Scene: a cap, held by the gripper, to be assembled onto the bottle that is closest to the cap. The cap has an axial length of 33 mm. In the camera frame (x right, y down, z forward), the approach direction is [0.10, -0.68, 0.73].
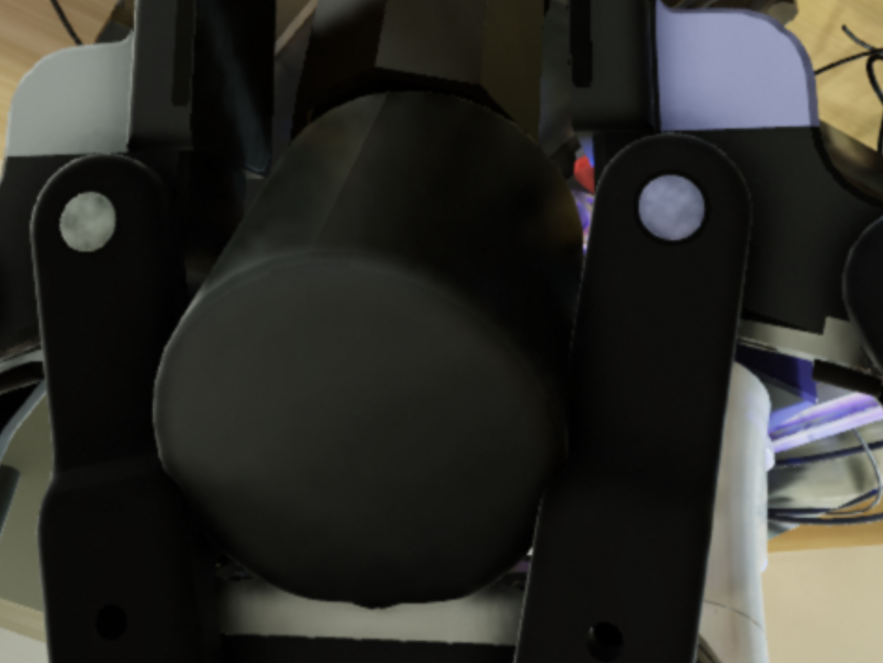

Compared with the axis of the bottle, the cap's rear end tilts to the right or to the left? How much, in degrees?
left, 6 deg
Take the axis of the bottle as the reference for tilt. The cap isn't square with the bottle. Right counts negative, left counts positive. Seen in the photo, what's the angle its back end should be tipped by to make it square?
-6°
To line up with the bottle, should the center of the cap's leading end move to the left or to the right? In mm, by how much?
left, 2.3 mm
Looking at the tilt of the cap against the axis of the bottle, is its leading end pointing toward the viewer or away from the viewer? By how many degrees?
away, 23 deg
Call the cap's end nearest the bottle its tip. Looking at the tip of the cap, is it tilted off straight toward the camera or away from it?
Away
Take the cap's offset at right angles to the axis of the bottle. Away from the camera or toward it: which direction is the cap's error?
Away from the camera.
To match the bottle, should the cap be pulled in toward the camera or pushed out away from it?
Pulled in
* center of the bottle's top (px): [408, 156]
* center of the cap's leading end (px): [422, 233]
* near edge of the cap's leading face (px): [449, 88]
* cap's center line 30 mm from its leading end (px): [358, 428]
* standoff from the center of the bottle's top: 7.6 mm
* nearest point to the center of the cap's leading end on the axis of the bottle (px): [400, 217]
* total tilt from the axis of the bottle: 24 deg
